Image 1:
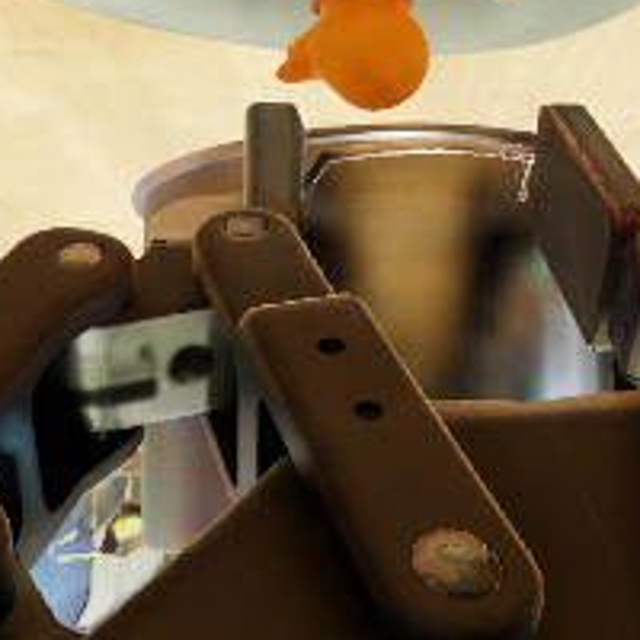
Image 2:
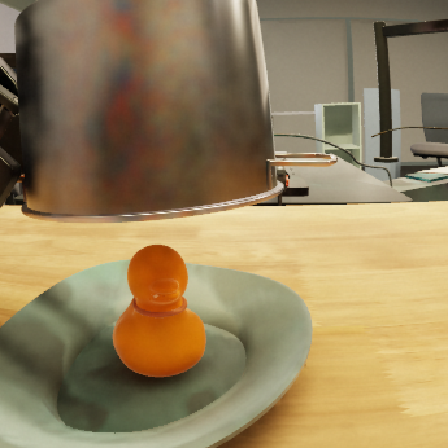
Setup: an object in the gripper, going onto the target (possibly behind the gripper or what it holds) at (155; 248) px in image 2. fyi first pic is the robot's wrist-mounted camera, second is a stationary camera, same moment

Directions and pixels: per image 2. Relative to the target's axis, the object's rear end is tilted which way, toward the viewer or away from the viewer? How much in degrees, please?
away, 3°
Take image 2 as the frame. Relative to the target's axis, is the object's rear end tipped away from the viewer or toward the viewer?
away
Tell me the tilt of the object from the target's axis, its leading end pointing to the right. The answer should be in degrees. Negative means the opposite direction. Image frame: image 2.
3
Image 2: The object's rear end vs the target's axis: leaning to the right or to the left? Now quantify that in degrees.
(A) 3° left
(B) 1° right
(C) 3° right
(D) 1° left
A
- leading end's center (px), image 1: [373, 198]
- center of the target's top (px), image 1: [374, 103]
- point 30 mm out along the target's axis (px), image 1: [374, 248]
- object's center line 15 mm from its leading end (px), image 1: [376, 272]
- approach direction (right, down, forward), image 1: [0.02, -0.95, 0.33]
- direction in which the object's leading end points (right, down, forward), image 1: [-0.01, -0.92, 0.38]
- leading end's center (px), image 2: [152, 197]
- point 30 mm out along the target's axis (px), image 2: [152, 170]
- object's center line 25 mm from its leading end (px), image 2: [146, 130]
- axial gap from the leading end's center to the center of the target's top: 19.9 mm
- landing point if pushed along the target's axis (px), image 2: [154, 248]
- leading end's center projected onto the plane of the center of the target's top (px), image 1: [373, 102]
